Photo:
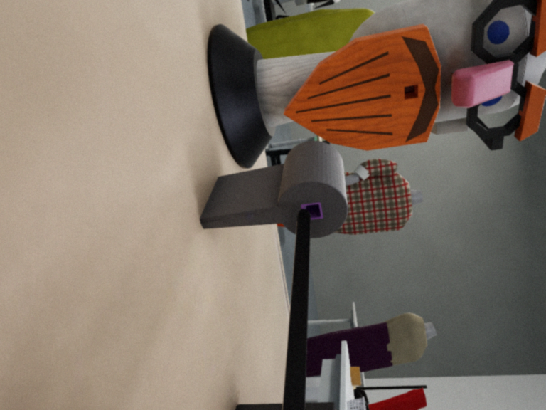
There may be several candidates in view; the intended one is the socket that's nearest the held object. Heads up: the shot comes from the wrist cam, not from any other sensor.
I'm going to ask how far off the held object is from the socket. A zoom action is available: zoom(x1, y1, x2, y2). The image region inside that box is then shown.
zoom(260, 170, 360, 270)
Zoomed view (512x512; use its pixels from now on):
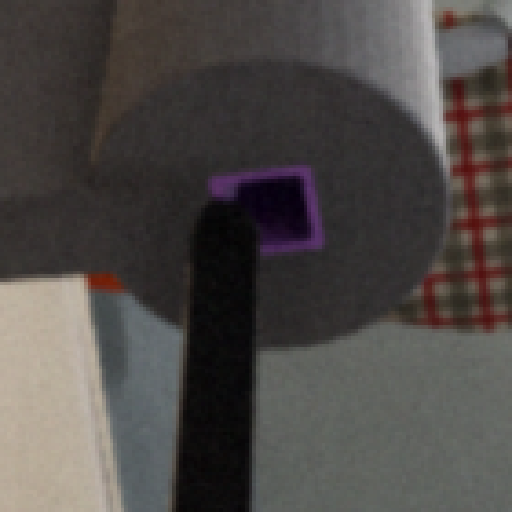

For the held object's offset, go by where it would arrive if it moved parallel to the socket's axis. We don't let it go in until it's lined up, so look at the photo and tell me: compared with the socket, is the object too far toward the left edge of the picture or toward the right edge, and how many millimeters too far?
Toward the left edge, 3.8 mm

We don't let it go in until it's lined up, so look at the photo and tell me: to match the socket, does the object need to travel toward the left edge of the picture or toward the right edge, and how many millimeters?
Toward the right edge, 3.8 mm
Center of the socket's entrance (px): [267, 212]

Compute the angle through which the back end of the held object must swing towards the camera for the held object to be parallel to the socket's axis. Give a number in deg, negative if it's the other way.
+1
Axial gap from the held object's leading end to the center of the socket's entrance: 2.1 mm
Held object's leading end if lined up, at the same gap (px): [266, 225]
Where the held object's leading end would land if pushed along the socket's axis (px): [227, 197]
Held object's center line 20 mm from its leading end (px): [218, 354]

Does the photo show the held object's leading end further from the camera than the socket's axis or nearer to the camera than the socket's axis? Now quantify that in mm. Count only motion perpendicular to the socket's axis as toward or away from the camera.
Nearer, 1.5 mm

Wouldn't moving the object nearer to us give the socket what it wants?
No
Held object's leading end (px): [226, 210]

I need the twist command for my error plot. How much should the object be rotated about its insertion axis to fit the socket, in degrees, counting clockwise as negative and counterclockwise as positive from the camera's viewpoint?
16°

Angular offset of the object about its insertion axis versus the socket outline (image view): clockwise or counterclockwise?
clockwise
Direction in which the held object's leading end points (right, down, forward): [0.10, -0.59, 0.80]
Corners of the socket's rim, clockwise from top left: [219, 184], [301, 174], [313, 240], [233, 249]
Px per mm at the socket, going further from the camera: 8.7
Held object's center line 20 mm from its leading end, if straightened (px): [217, 349]
